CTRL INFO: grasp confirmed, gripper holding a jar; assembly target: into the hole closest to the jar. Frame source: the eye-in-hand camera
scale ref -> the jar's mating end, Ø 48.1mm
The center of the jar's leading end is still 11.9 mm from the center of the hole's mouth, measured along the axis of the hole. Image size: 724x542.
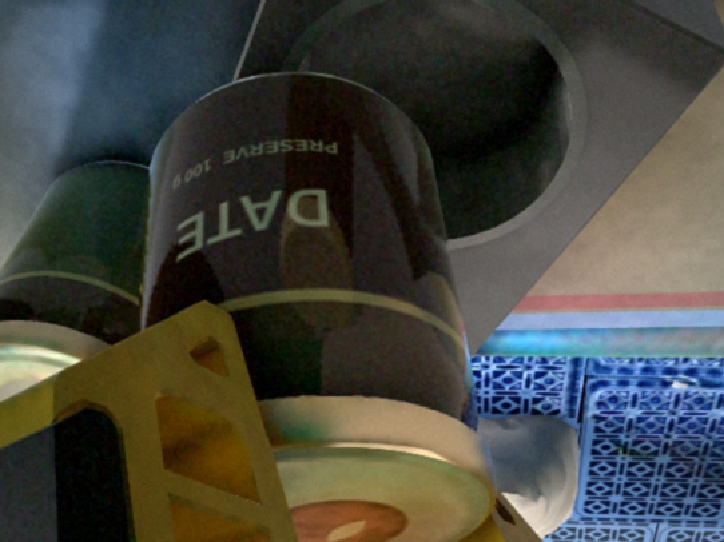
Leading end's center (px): (292, 172)
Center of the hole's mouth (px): (426, 133)
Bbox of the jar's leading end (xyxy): [159, 65, 421, 255]
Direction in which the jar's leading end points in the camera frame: [-0.08, -0.82, 0.56]
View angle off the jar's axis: 46°
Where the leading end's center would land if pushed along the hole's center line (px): (303, 134)
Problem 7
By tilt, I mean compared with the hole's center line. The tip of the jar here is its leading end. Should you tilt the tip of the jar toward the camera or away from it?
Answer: away
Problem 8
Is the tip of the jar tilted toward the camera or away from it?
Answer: toward
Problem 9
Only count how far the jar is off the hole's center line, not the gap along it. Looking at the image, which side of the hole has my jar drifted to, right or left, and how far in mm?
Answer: Left, 22 mm
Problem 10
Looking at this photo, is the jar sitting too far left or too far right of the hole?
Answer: It's sitting too far left.
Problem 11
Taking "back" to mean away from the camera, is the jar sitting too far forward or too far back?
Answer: too far back
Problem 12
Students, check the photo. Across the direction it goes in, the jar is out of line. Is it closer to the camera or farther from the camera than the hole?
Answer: Farther
